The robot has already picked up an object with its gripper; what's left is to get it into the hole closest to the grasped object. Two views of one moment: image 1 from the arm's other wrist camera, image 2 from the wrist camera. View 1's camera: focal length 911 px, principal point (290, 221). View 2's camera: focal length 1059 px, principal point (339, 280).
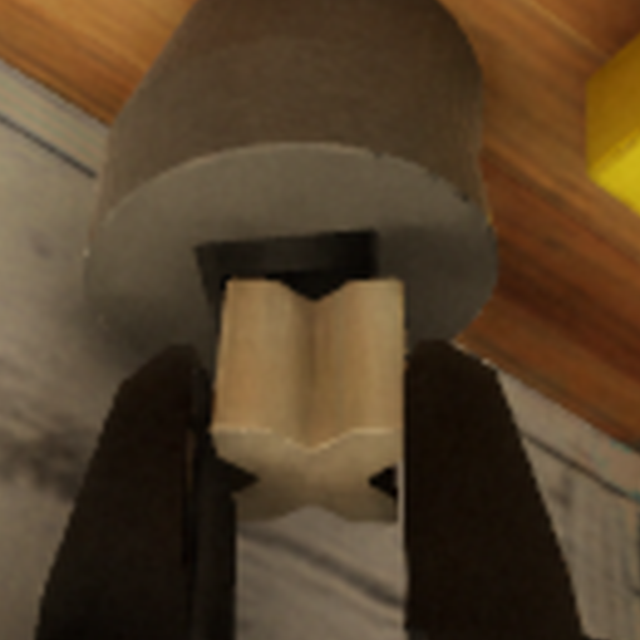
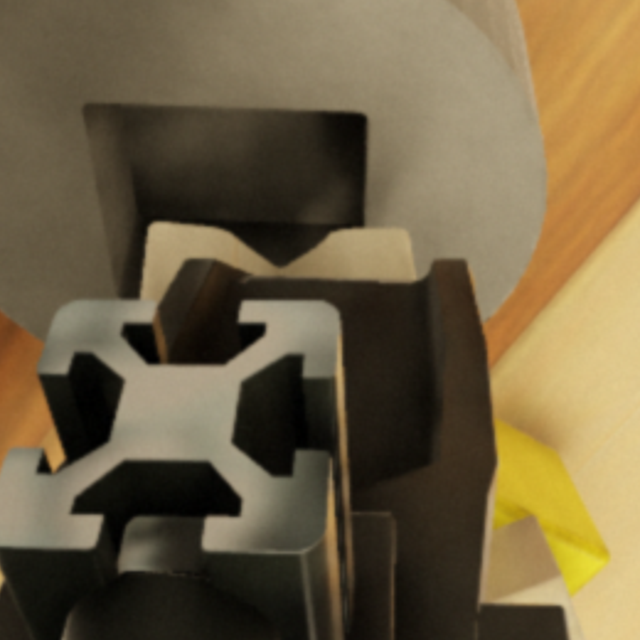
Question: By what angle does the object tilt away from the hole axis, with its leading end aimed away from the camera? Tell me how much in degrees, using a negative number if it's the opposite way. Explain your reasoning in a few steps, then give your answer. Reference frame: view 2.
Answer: If it were straight, the object would be seen about 48° from end-on
It's seen about 44° from end-on
Its tail end leans 48 - 44 = 4° towards the camera, so its leading end points away from the camera
Answer: 4

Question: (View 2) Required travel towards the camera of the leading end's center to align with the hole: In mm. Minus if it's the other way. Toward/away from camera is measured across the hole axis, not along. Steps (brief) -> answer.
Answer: View 2: leading end at (276, 317), hole at (233, 215)
View 1: leading end at (313, 331), hole at (292, 290)
Let g be the gap along the axis, d the offset away from view 2's camera, and s the offset to the right in view 2
s ≈ 5.7 mm
In view 2 it looks 9.6 mm out along the axis: 0.67 g + 0.74 d - 0.03 s = 9.6
In view 1 it looks 2.9 mm across the axis (right is positive): 1.0 d + 0.05 s = 2.9
Solving: g = 11.7 mm, d = 2.6 mm
Answer: 2.6

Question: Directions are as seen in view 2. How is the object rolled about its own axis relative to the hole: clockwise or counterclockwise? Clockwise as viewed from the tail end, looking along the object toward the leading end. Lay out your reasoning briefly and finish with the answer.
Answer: Across its leading end, its midline runs from (152, 315) to (397, 319)
Matched to the hole, that would run from (153, 320) to (398, 313)
So it's rolled about 3° clockwise
Answer: Clockwise

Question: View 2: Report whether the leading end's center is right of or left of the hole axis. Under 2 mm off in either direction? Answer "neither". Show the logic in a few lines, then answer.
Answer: Leading end at (276, 317), hole at (233, 215)
Gap along the axis ≈ 11.5 mm
Pushed straight in, it lands at (283, 239)
Its miss has a component of 52.5 px right
Scale that way ≈ 9.28 px/mm
Offset = 52.5 / 9.28 = 5.7 mm
Answer: Right

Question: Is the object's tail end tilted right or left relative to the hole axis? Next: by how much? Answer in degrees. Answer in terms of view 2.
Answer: Right, 5 degrees

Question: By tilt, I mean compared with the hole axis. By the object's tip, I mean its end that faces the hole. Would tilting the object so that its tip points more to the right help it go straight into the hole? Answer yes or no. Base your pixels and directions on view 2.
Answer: yes

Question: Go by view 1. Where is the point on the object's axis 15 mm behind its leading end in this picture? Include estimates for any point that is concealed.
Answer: (312, 418)

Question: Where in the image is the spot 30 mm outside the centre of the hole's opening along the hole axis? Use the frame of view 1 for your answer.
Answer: (299, 464)

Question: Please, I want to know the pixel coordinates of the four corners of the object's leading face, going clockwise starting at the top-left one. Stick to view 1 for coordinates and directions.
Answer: (226, 275), (401, 277), (391, 380), (237, 378)

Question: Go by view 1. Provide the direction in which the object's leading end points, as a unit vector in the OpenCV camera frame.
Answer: [0.04, -0.71, 0.70]

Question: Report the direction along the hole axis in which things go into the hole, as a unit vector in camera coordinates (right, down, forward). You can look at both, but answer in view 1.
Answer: [-0.03, -0.77, 0.64]

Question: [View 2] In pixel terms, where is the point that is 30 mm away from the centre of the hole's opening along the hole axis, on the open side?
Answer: (200, 445)

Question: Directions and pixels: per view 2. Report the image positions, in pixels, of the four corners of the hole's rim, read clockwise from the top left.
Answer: (80, 102), (372, 112), (360, 310), (116, 301)

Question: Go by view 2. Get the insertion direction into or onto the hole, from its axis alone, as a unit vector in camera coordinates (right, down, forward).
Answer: [0.02, -0.71, 0.70]

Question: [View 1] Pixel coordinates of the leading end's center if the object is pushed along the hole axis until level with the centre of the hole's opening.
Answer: (310, 269)

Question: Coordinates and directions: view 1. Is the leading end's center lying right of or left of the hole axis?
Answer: Right

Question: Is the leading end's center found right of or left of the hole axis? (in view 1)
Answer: Right
